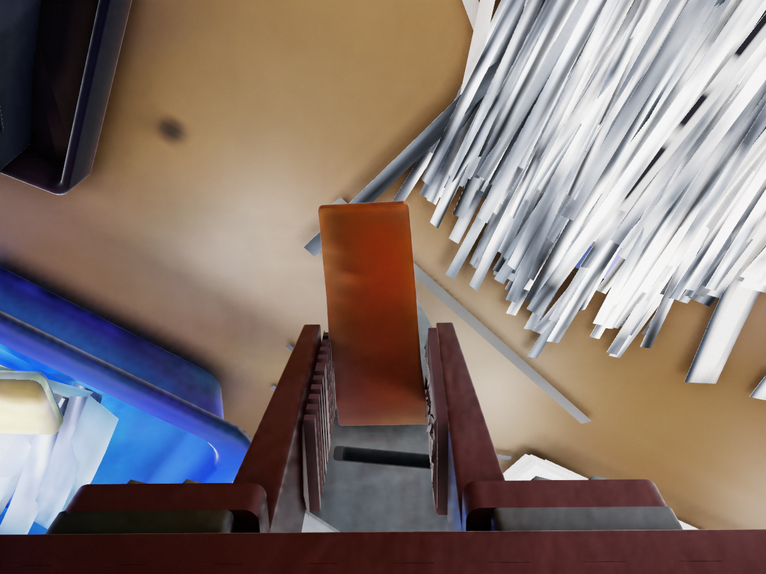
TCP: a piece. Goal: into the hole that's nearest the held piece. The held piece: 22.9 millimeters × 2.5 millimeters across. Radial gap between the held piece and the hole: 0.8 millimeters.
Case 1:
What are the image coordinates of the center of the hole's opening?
(390, 458)
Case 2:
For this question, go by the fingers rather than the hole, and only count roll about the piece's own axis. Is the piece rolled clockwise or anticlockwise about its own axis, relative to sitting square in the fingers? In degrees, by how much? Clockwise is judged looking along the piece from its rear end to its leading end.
clockwise, 1°
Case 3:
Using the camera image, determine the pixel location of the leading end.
(383, 422)
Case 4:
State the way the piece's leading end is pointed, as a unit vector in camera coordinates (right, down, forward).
[0.07, 0.79, 0.62]
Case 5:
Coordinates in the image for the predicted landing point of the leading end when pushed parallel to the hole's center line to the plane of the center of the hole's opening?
(382, 439)
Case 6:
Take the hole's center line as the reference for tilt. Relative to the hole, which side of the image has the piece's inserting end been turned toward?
Right
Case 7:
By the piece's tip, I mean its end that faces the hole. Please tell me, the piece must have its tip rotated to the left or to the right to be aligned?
To the left.
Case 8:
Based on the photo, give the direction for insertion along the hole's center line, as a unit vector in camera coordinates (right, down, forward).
[-0.06, 0.78, 0.62]
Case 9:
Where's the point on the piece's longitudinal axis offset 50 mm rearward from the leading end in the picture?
(368, 264)
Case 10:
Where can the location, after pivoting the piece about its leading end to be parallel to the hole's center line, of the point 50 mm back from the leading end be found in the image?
(399, 266)
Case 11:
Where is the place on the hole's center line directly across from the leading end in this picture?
(392, 440)
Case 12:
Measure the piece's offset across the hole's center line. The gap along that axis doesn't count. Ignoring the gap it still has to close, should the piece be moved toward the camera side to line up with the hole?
Yes
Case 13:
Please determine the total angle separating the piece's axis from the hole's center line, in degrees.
7°
